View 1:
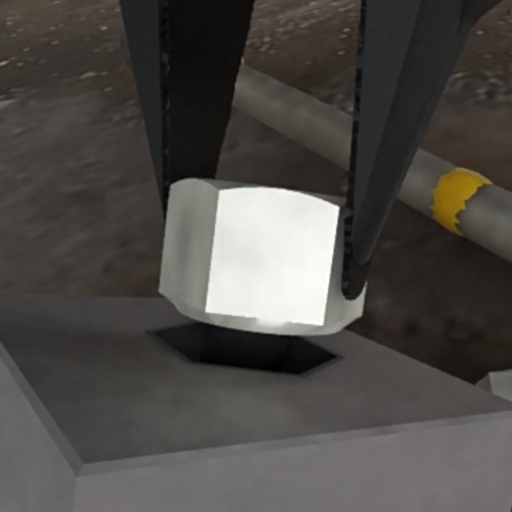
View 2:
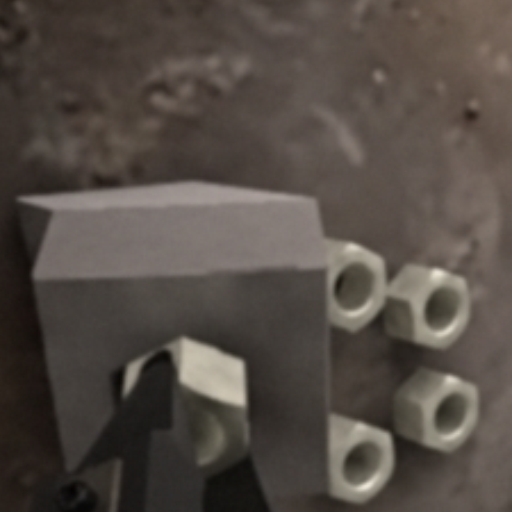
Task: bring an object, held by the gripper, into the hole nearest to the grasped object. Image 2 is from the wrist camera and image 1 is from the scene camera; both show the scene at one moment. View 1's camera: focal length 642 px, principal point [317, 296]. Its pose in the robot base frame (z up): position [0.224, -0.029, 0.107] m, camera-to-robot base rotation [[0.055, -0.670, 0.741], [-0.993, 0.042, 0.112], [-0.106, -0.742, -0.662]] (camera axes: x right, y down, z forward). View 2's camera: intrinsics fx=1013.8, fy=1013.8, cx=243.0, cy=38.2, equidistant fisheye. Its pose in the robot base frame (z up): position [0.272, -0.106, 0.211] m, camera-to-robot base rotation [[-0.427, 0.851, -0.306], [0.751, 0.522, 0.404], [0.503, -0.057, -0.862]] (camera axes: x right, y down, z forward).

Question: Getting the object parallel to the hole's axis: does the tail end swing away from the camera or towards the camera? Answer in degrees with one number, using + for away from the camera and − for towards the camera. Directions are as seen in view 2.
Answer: -3

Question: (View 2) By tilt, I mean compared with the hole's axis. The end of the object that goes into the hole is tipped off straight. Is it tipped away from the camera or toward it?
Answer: toward

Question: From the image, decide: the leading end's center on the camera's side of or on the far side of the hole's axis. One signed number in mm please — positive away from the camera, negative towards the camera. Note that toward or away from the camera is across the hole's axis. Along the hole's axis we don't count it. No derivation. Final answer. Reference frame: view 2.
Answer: -8.0

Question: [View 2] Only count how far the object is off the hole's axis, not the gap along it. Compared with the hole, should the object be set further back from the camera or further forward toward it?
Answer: Further back

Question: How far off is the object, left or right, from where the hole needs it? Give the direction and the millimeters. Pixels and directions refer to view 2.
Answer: 2.5 mm right

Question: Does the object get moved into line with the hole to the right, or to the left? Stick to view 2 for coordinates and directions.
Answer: left
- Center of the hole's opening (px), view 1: [246, 344]
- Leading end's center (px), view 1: [260, 317]
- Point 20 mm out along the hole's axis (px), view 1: [270, 184]
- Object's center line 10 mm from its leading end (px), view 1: [271, 227]
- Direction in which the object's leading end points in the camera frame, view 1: [-0.13, 0.98, 0.12]
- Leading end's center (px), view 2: [188, 383]
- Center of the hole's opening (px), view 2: [172, 399]
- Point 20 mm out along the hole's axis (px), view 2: [167, 471]
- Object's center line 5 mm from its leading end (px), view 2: [187, 402]
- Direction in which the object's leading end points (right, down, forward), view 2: [-0.01, -0.35, 0.94]
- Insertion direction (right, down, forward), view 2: [-0.02, -0.30, 0.95]
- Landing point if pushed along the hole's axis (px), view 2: [189, 365]
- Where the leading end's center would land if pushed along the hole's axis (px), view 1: [253, 364]
